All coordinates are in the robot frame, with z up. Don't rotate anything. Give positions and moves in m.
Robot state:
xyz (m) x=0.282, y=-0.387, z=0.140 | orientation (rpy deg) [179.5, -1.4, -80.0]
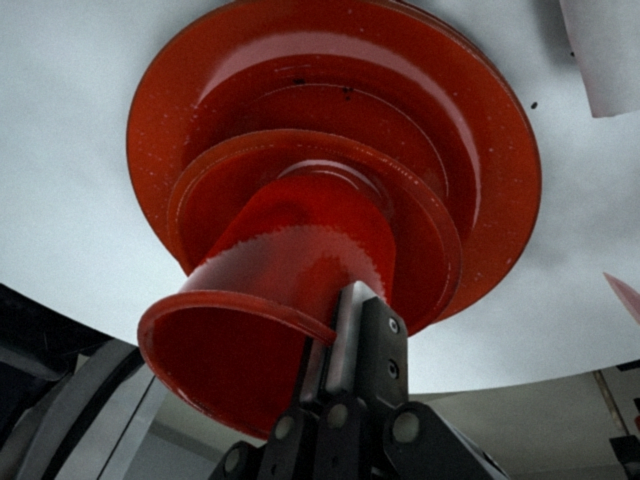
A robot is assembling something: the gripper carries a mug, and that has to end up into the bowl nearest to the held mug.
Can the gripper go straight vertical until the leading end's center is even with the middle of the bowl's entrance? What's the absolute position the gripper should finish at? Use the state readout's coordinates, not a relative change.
x=0.282, y=-0.387, z=0.135
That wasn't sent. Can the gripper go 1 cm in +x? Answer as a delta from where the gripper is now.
x=0.010, y=0.000, z=0.000
